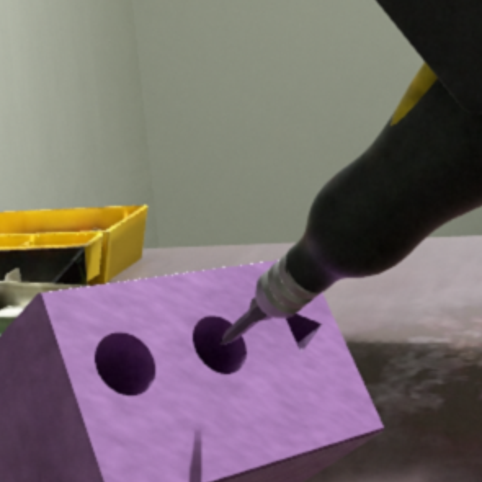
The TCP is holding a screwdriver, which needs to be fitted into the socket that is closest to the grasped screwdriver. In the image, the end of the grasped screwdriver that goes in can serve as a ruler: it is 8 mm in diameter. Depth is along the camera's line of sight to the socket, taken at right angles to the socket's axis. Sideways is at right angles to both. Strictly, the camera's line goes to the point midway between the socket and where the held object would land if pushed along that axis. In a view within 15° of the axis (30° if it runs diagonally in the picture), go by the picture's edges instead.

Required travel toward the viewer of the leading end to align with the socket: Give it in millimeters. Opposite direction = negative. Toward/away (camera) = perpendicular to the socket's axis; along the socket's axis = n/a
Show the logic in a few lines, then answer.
Leading end at (221,343), socket at (219,344)
Gap along the axis ≈ 6.6 mm
Pushed straight in, it lands at (200,361)
Its miss has a component of 25.6 px toward the viewer
Scale that way ≈ 4.6 px/mm
Offset = 25.6 / 4.6 = 5.6 mm
Answer: -5.6
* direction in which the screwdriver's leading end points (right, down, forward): [-0.55, 0.57, 0.61]
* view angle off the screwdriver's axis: 42°
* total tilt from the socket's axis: 0°
